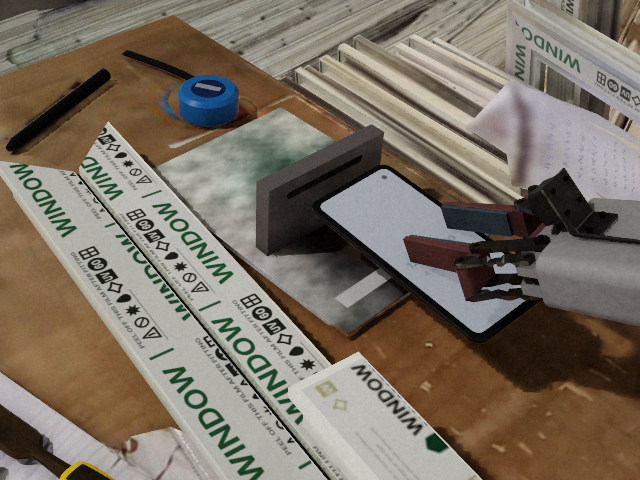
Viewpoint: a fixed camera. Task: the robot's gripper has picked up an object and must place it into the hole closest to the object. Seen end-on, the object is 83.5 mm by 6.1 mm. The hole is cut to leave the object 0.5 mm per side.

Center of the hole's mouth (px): (325, 176)
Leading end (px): (346, 184)
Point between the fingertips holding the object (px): (428, 231)
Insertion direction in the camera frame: [-0.68, -0.51, 0.53]
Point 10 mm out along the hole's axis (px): (334, 182)
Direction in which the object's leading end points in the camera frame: [-0.65, -0.54, 0.53]
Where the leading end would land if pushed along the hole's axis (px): (328, 172)

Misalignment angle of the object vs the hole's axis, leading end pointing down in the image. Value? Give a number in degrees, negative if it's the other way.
-3

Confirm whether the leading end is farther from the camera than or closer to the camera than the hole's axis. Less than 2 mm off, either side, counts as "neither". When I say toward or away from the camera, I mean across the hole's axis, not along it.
neither

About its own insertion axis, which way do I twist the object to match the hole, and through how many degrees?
Clockwise, through 5 degrees.

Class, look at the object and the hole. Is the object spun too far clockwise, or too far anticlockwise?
anticlockwise

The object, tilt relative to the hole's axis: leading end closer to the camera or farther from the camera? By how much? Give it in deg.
1 degree farther
